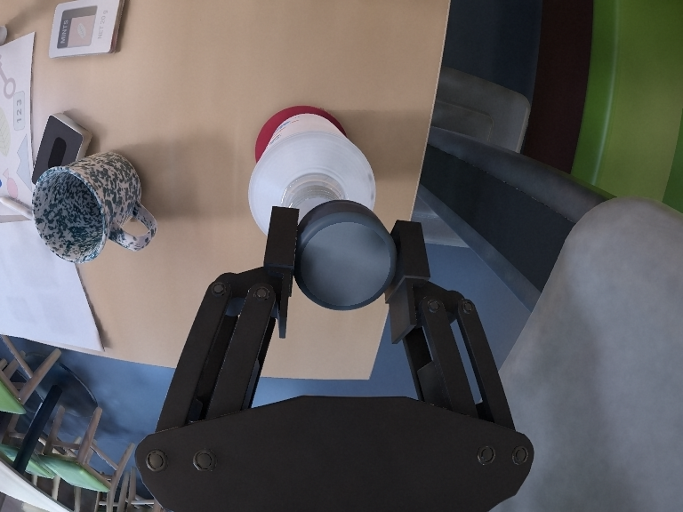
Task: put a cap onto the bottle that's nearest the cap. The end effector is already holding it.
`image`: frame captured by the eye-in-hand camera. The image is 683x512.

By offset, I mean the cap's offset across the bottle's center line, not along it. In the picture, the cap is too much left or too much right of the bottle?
Too much right

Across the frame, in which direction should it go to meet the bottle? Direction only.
left

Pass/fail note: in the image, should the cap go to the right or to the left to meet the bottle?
To the left

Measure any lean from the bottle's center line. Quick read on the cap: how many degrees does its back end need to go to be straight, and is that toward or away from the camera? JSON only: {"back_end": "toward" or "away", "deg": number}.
{"back_end": "away", "deg": 7}

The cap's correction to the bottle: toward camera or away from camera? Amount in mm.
Away from camera, 3 mm.

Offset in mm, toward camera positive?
3 mm
